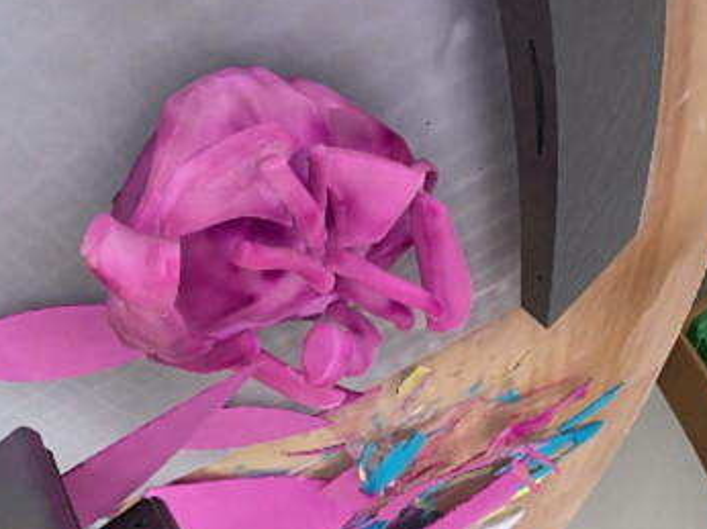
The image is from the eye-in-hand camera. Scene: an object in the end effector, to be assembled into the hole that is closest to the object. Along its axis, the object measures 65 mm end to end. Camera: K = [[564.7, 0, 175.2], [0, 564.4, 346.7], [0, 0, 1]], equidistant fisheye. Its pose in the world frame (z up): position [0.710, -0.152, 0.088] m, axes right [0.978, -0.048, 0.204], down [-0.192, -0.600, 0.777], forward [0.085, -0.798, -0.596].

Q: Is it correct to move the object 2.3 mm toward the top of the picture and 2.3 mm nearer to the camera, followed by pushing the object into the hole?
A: Not yet. That move goes the wrong way. Shift the object 2.3 mm toward the top of the picture and 2.3 mm further from the camera. Then push it straight in.
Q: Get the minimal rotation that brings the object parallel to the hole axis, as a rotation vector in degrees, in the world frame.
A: [-1, 1, -1]
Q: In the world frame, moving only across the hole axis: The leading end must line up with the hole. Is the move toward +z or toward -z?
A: -z
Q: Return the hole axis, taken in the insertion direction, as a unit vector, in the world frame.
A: [0.86, 0.44, -0.26]
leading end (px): (263, 358)
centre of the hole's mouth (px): (539, 102)
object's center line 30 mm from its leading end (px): (108, 480)
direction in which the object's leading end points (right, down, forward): [0.77, -0.63, -0.14]
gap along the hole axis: 65.2 mm
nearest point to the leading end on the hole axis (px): (254, 346)
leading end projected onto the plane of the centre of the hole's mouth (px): (554, 108)
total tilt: 1 deg
